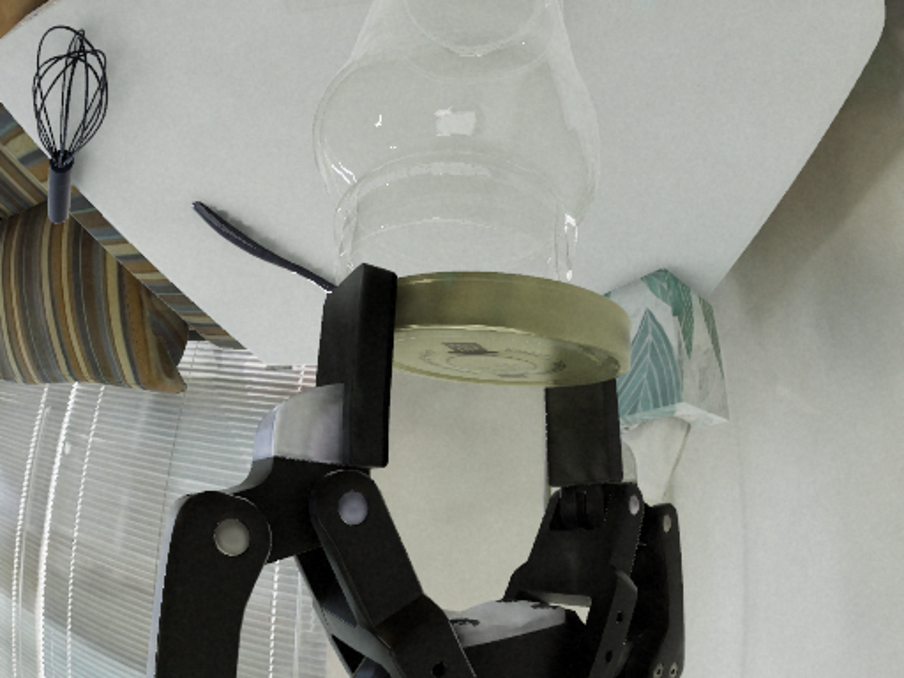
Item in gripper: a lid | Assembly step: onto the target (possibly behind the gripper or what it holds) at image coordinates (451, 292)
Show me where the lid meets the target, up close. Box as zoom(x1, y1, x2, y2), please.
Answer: zoom(150, 0, 710, 560)
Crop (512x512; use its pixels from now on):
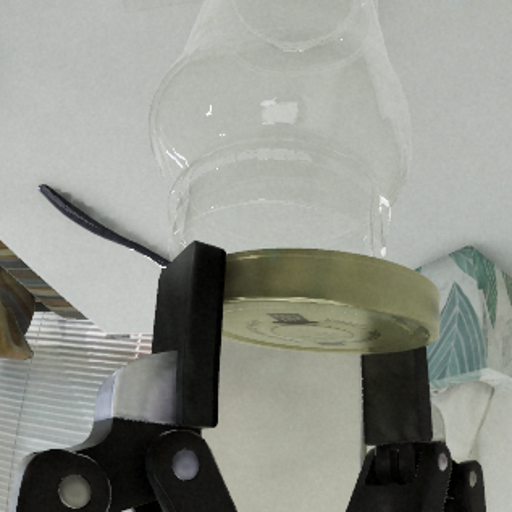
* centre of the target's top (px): [275, 267]
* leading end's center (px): [313, 295]
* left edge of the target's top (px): [170, 264]
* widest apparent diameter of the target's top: 217 px
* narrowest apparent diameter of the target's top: 109 px
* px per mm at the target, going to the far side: 1.8
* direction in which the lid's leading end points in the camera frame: [0.09, -0.97, 0.23]
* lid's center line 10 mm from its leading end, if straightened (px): [313, 330]
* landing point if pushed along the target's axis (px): [314, 270]
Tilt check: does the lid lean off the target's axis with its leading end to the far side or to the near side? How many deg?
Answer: 10° to the near side
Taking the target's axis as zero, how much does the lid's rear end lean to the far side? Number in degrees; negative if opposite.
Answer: 10
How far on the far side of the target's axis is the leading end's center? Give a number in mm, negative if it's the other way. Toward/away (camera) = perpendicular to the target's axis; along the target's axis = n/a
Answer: 0.7
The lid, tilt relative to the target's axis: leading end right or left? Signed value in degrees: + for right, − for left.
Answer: 2
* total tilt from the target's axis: 10°
